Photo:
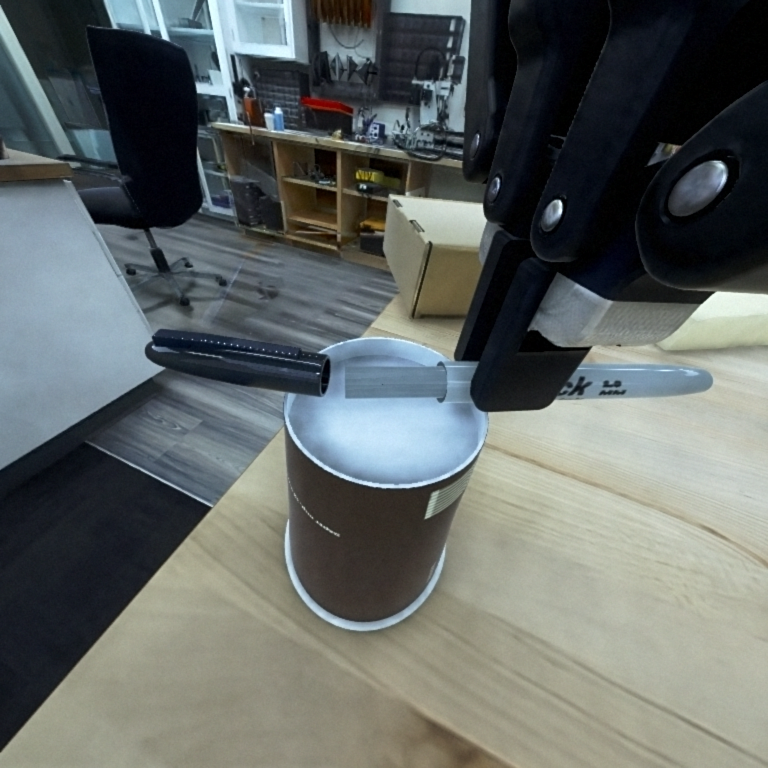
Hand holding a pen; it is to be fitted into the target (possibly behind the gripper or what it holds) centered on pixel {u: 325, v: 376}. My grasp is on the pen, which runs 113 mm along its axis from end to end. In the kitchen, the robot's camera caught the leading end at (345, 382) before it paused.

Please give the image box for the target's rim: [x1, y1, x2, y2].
[320, 358, 330, 394]
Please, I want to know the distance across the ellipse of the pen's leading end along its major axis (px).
33
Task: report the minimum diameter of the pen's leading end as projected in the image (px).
1
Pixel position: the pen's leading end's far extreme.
(345, 382)
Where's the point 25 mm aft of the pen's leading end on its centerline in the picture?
(434, 382)
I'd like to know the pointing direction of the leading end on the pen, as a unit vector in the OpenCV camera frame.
[-0.99, 0.01, -0.12]
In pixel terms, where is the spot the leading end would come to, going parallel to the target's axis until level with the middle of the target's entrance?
(322, 379)
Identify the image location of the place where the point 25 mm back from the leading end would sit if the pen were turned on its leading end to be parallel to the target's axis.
(436, 396)
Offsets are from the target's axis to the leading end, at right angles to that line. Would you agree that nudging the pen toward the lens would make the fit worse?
Yes
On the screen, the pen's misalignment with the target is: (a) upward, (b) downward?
(b) downward
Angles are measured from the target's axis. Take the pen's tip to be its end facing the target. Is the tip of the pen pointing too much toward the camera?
Yes
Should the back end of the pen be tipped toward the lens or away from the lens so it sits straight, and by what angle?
Toward the lens, 8°
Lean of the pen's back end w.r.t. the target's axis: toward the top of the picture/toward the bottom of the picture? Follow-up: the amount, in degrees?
9° up
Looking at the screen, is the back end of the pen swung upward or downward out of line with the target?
upward
